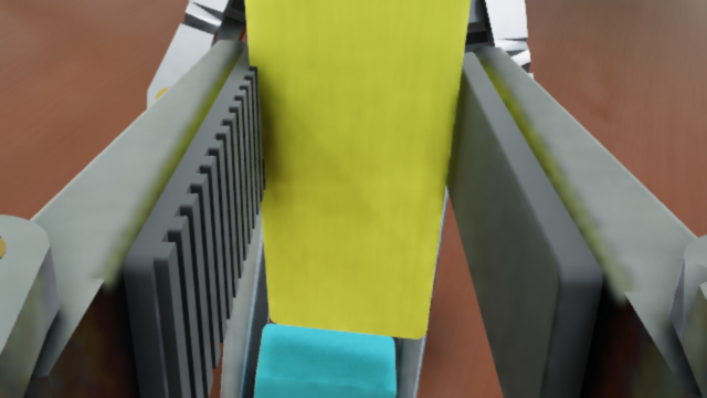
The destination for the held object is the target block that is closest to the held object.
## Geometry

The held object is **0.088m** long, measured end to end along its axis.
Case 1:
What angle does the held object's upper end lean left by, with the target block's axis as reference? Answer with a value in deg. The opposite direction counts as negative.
7
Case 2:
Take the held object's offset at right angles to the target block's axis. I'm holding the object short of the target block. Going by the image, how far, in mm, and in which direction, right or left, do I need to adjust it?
3 mm, left
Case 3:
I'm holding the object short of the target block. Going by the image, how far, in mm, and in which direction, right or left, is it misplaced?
3 mm, right
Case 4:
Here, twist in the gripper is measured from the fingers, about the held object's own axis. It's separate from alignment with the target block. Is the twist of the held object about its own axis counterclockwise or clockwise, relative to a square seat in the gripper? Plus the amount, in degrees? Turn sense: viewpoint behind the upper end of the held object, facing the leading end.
6 degrees clockwise
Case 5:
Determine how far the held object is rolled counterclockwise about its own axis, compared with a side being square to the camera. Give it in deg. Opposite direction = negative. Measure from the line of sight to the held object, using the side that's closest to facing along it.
-6
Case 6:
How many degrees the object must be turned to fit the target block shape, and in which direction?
6° counterclockwise
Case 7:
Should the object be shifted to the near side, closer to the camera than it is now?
No
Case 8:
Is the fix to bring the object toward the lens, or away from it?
Away from the lens, 2 mm.
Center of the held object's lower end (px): (351, 306)
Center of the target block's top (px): (328, 354)
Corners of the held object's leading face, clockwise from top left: (283, 274), (427, 288), (425, 342), (269, 325)
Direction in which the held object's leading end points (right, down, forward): [-0.02, 0.77, 0.63]
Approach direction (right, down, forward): [-0.14, 0.76, 0.63]
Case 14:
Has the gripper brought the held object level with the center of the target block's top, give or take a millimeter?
No
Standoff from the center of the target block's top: 18 mm
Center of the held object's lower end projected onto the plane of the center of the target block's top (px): (339, 364)
